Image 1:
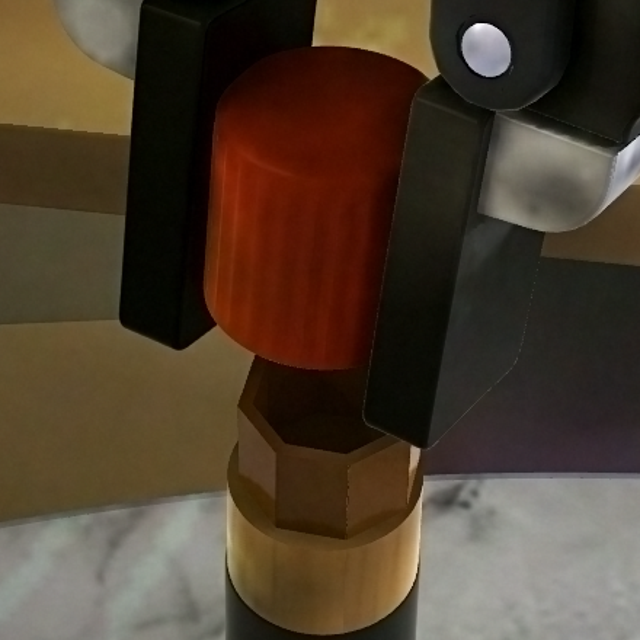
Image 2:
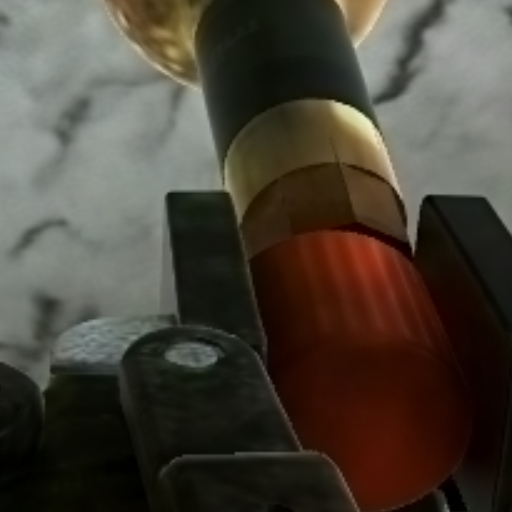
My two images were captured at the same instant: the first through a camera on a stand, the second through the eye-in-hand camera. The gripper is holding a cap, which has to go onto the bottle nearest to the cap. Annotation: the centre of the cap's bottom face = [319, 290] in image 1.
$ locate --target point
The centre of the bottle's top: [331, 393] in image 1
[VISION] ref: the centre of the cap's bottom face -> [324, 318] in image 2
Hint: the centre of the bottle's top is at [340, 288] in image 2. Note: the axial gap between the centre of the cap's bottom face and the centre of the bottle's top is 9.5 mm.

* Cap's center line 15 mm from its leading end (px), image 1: [326, 169]
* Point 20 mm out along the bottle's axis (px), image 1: [335, 249]
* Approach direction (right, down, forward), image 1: [-0.08, 0.73, 0.68]
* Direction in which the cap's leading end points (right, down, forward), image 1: [-0.10, 0.77, 0.62]
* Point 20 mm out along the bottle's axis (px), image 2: [373, 409]
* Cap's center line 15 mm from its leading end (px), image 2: [348, 406]
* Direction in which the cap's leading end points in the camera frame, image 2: [-0.04, -0.53, 0.85]
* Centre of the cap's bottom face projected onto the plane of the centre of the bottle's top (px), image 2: [310, 263]
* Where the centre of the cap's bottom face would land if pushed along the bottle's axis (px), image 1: [317, 356]
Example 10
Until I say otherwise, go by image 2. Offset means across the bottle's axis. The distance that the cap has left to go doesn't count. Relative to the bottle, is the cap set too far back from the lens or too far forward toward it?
Too far forward toward the lens, 4.6 mm.
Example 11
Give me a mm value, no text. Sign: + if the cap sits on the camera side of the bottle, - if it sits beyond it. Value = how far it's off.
4.6
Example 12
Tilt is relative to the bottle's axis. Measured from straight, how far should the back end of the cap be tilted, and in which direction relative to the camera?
4°, away from the camera
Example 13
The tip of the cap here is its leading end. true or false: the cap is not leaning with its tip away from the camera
false
